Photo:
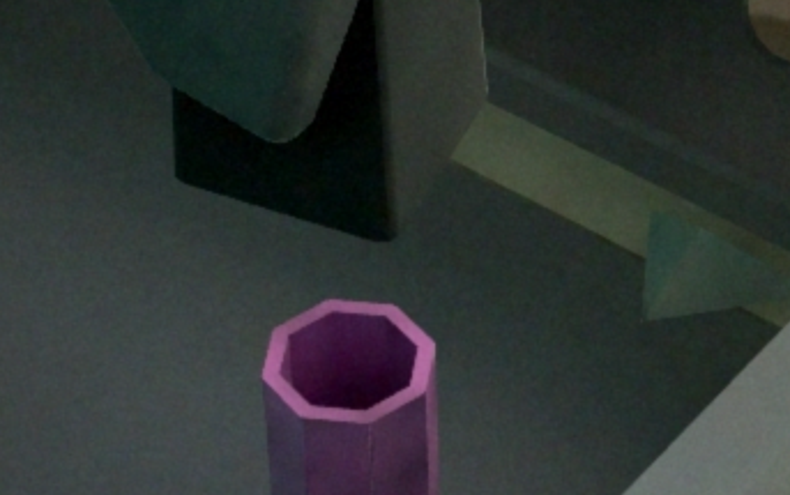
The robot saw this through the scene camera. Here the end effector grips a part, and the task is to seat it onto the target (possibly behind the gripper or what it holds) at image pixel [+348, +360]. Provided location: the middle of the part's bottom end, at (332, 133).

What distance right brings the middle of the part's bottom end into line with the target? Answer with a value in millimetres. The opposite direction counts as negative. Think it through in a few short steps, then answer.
Leading end at (332, 133), target at (348, 360)
Gap along the axis ≈ 27.9 mm
Pushed straight on, it lands at (346, 374)
Its miss has a component of 3.2 px left
Scale that way ≈ 11.7 px/mm
Offset = 3.2 / 11.7 = 0.3 mm
So: 0.3
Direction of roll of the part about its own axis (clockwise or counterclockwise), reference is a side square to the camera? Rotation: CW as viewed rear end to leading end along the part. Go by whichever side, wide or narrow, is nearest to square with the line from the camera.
Clockwise
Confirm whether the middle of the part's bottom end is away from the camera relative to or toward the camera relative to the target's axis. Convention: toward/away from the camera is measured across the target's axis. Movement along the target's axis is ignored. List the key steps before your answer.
Leading end at (332, 133), target at (348, 360)
Gap along the axis ≈ 27.9 mm
Pushed straight on, it lands at (346, 374)
Its miss has a component of 13.8 px toward the camera
Scale that way ≈ 8.45 px/mm
Offset = 13.8 / 8.45 = 1.6 mm
So: Toward
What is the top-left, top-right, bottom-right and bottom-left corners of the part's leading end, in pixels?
(276, 26), (494, 88), (392, 247), (167, 178)
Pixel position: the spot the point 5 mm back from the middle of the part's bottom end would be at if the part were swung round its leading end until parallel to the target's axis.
(329, 86)
